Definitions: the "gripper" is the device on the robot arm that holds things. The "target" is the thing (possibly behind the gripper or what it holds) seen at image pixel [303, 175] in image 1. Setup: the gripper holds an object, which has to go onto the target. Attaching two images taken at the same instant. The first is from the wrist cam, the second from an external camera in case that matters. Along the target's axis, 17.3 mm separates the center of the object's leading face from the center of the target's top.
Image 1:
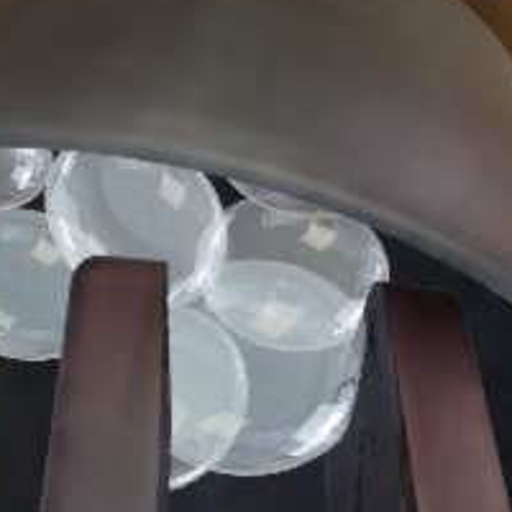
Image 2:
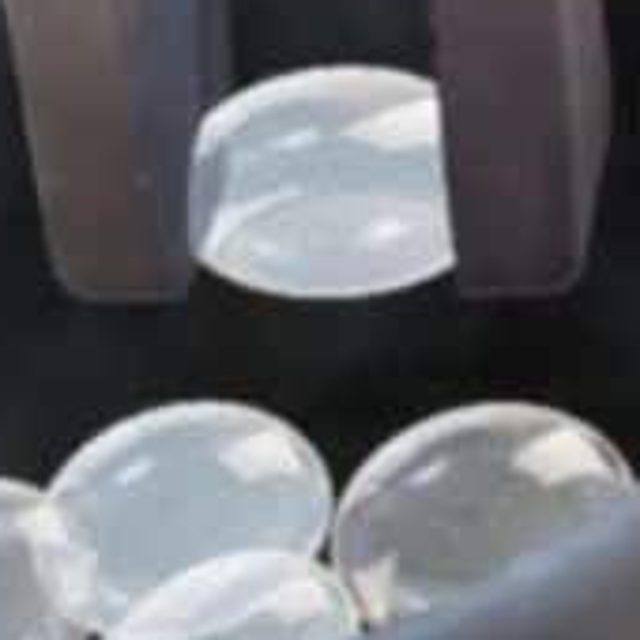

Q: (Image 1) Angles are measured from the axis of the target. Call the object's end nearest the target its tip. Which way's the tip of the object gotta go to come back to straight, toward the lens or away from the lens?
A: Toward
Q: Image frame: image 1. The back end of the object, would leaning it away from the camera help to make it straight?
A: Yes
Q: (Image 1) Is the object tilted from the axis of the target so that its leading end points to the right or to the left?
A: left
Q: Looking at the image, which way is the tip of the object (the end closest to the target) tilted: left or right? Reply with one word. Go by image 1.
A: left
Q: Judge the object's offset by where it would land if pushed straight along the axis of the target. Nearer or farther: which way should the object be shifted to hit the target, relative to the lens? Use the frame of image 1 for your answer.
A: Nearer
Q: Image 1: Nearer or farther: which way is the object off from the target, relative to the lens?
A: Farther
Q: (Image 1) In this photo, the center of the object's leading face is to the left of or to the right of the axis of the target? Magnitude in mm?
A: left, 2.4 mm
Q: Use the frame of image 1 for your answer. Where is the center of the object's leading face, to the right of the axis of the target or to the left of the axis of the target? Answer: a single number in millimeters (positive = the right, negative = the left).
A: -2.4
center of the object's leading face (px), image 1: [248, 335]
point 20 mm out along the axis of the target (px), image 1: [276, 362]
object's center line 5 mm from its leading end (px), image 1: [250, 383]
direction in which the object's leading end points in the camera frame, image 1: [-0.04, -0.47, 0.88]
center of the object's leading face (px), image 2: [346, 239]
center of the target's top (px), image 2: [461, 456]
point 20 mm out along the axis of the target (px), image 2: [376, 185]
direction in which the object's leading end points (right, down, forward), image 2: [0.03, 0.84, 0.53]
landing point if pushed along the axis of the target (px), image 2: [421, 471]
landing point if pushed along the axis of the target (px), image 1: [275, 177]
